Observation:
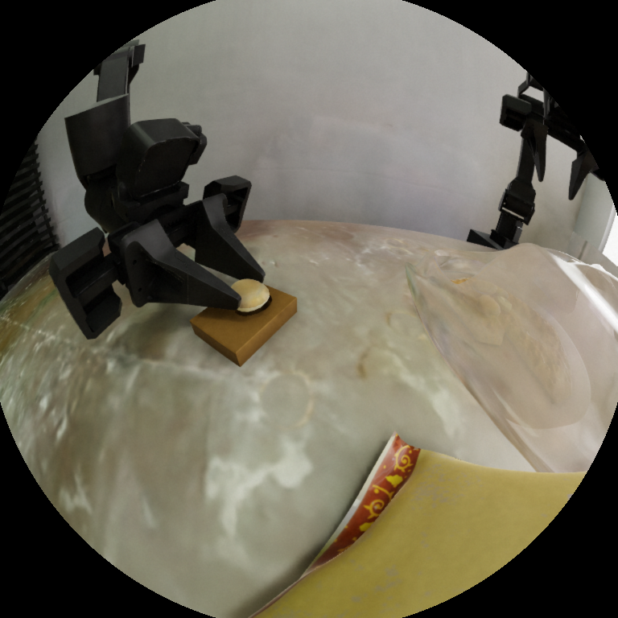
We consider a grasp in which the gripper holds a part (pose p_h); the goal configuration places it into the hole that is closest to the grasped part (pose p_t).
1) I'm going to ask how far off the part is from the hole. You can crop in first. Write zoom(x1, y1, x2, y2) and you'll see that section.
zoom(200, 260, 300, 360)
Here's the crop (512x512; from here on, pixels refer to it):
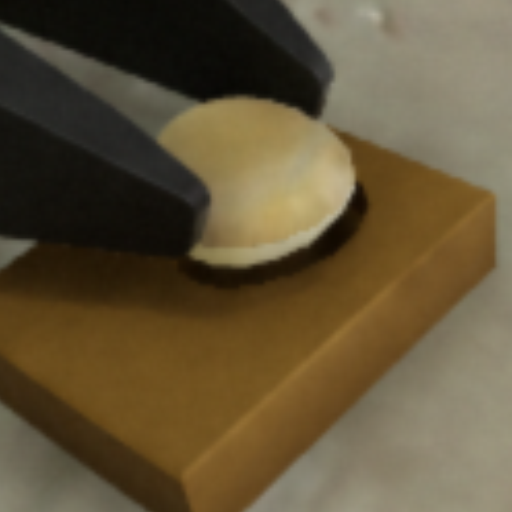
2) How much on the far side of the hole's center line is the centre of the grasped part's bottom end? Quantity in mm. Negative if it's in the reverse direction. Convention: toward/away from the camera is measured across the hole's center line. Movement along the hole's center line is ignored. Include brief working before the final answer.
Leading end at [246, 202], hole at [256, 212]
Gap along the axis ≈ 6.5 mm
Pushed straight in, it lands at [253, 240]
Its miss has a component of 26.9 px nearer to the camera
Scale that way ≈ 4.45 px/mm
Offset = 26.9 / 4.45 = 6.0 mm
=> -6.0
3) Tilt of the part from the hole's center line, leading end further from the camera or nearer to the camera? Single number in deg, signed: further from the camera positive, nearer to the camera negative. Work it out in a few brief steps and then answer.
If it were straight, the part would be seen about 53° from end-on
It's seen about 49° from end-on
Its rear end leans 53 - 49 = 4° nearer to the camera, so its leading end points further from the camera
=> 4
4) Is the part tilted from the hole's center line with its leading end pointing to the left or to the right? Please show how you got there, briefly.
Leading end at [246, 202]
10 mm back along its center line: [246, 143]
If it were straight, that would be at [237, 140]
The difference has a component of 8.9 px to the right
At about 7.8 px/mm, that's 8.9 / 7.8 = 1.1 mm
Its rear end leans asin(1.1 / 10) = 6° that way, so its leading end points to the left
=> Left
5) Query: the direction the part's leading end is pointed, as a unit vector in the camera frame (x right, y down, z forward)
[-0.17, 0.72, 0.67]
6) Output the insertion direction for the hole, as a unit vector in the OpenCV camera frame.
[-0.04, 0.76, 0.64]
